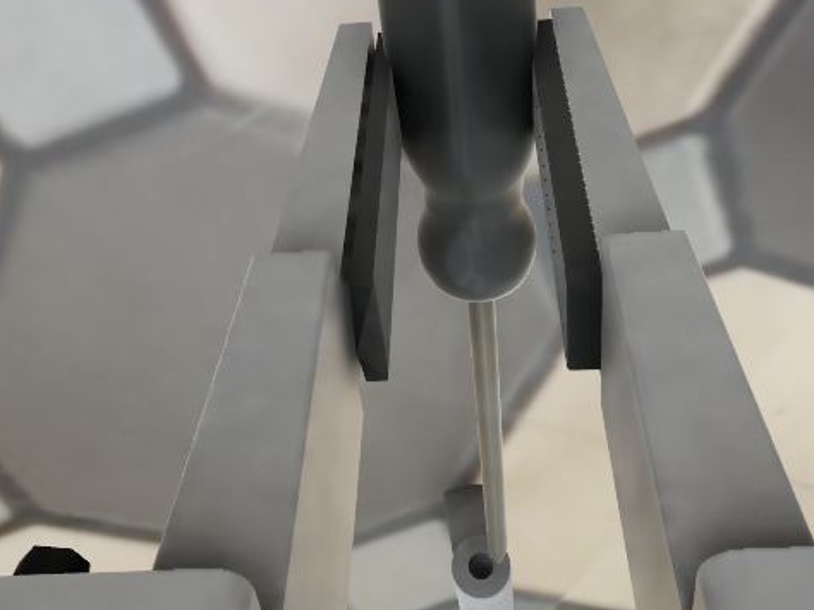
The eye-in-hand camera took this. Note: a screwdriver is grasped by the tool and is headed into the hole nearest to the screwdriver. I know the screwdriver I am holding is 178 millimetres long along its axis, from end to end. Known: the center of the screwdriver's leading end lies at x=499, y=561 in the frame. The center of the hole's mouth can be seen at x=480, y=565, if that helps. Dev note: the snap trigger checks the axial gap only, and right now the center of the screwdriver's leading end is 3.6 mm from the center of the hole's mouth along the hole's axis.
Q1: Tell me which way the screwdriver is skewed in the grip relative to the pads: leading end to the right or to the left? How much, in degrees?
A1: 1 degree left
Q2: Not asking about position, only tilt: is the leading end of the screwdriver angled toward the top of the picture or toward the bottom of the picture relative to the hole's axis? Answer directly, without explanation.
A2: Down
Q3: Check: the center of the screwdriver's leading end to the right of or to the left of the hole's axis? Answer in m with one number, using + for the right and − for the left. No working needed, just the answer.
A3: 0.0042
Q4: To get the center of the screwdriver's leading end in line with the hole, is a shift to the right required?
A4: No
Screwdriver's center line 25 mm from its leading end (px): x=495, y=510
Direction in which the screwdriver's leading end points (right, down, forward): [0.08, 0.74, 0.66]
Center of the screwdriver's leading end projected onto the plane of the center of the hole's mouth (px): x=499, y=565
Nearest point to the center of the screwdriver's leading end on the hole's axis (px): x=480, y=561
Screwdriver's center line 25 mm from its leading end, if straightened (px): x=495, y=526
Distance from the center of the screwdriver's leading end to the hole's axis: 0.0042 m
